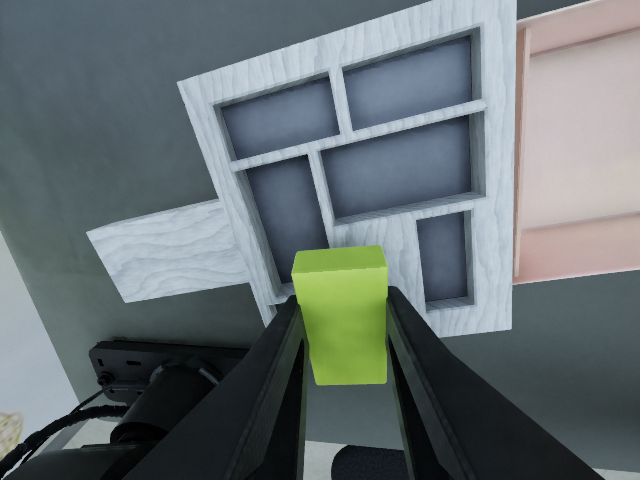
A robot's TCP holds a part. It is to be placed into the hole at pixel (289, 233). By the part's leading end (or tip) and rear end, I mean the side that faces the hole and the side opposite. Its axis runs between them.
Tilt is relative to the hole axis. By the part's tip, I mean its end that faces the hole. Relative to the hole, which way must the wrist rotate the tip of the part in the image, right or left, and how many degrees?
Right, 5 degrees
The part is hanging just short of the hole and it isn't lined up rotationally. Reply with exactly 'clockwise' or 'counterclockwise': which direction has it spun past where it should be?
clockwise
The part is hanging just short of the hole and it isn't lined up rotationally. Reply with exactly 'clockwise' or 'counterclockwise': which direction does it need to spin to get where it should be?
counterclockwise
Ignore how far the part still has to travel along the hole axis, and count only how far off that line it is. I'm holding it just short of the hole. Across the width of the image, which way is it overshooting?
To the right.
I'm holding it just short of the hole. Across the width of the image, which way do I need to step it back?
To the left.
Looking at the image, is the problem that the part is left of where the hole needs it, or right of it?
It's right of it.
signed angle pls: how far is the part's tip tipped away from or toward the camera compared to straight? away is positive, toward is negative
-9°
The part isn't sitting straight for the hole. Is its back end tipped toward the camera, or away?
Away
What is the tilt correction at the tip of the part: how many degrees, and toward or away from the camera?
9° away from the camera
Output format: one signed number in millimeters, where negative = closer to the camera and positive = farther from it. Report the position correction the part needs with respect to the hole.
-18
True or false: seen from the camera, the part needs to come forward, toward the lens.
True
